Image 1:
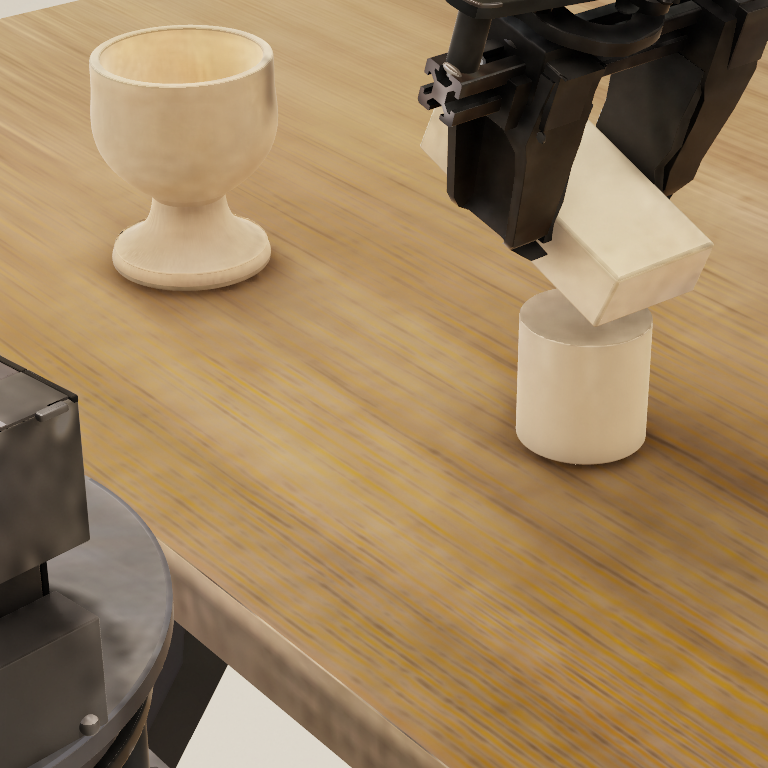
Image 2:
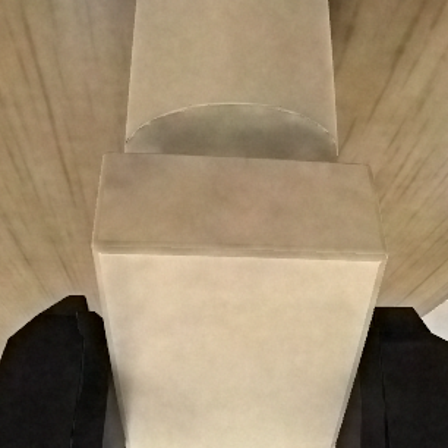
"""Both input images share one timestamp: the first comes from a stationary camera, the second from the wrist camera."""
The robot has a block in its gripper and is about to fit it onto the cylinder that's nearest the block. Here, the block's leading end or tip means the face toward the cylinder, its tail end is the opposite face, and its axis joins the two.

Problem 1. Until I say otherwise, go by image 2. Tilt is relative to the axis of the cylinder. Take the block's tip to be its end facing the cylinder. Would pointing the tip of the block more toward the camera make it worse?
No
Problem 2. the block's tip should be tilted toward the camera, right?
yes
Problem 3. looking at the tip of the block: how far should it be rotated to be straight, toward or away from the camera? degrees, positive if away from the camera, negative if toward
-23°
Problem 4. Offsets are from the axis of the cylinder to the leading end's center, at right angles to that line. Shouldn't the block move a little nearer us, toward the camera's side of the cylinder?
Yes
